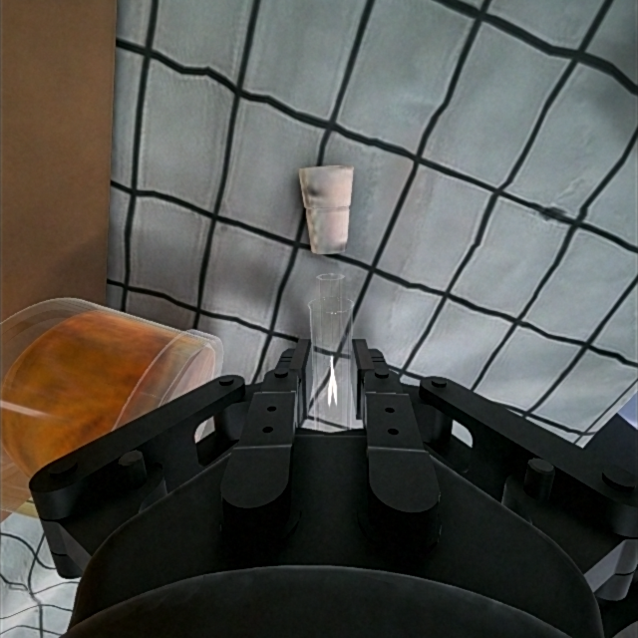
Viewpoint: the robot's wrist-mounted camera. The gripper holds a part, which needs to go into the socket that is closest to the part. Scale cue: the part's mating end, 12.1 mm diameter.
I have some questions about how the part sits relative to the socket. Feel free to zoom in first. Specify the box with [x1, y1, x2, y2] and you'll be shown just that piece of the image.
[260, 230, 410, 380]
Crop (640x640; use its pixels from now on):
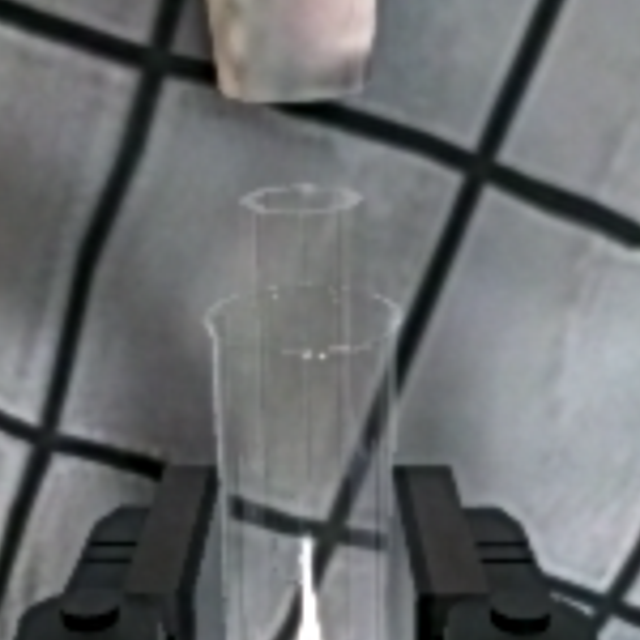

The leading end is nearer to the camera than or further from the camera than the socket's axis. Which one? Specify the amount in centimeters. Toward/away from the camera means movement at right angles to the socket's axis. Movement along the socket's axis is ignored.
Can't tell exactly from this view: probably between 0.50 cm nearer and 0.50 cm further. A closer look or another angle would help.
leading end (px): (301, 199)
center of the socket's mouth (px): (294, 88)
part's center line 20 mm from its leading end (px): (304, 381)
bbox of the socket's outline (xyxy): [227, 76, 361, 102]
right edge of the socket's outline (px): (362, 85)
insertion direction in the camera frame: [-0.05, -0.92, -0.38]
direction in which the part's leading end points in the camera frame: [-0.03, -0.93, -0.36]
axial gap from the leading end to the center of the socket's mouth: 1.13 cm
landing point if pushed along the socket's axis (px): (296, 88)
